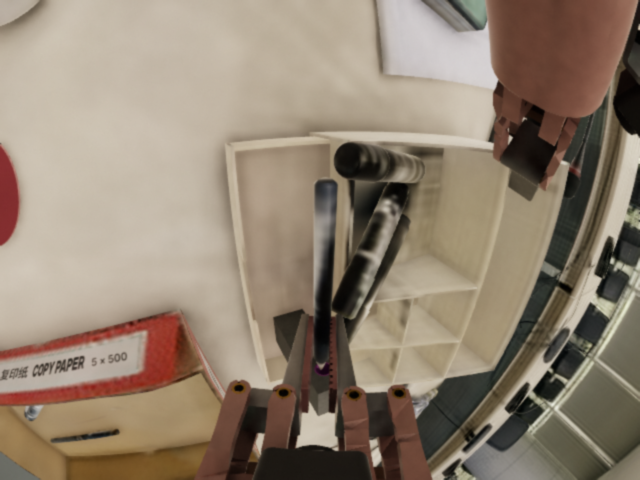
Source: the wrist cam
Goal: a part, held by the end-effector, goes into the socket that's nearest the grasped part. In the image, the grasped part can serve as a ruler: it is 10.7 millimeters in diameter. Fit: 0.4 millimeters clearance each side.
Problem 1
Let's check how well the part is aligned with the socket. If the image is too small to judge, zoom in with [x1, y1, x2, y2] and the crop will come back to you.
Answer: [280, 300, 380, 400]
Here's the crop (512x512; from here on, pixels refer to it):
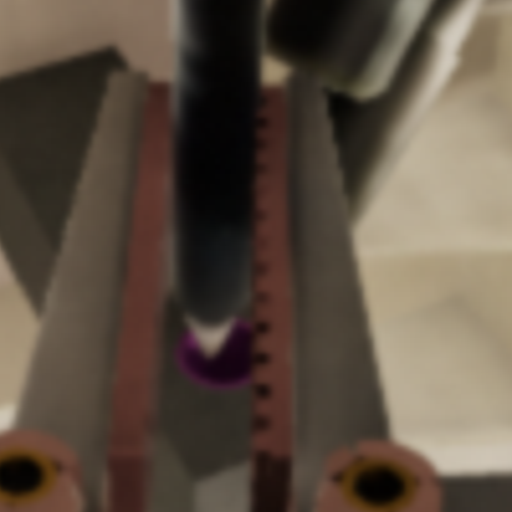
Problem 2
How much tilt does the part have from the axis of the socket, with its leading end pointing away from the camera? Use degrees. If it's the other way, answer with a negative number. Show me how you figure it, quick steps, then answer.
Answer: If it were straight, the part would be seen about 38° from end-on
It's seen about 29° from end-on
Its tail end leans 38 - 29 = 9° toward the camera, so its leading end points away from the camera
Answer: 9
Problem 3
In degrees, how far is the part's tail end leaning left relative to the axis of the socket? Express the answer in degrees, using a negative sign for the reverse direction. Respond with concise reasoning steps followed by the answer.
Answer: Leading end at x=209, y=354
50 mm back along its center line: x=215, y=144
If it were straight, that would be at x=212, y=97
The difference has a component of 4.3 px right
At about 8.5 px/mm, that's 4.3 / 8.5 = 0.5 mm
Its tail end leans asin(0.5 / 50) = 1° that way, so its leading end points left
Answer: -1
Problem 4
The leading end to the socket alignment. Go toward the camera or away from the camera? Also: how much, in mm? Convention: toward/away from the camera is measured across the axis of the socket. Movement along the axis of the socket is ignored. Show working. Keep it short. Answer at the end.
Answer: Leading end at x=209, y=354, socket at x=223, y=352
Gap along the axis ≈ 0.3 mm
Pushed straight in, it lands at x=209, y=355
Its miss has a component of 3.4 px toward the camera
Scale that way ≈ 5.35 px/mm
Offset = 3.4 / 5.35 = 0.6 mm
Answer: away, 0.6 mm
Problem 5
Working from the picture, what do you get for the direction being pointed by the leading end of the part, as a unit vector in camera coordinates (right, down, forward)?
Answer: [-0.01, 0.82, 0.57]
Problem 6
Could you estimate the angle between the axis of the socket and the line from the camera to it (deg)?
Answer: 38 degrees
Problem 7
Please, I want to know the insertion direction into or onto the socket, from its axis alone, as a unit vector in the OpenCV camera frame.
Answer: [0.00, 0.90, 0.43]
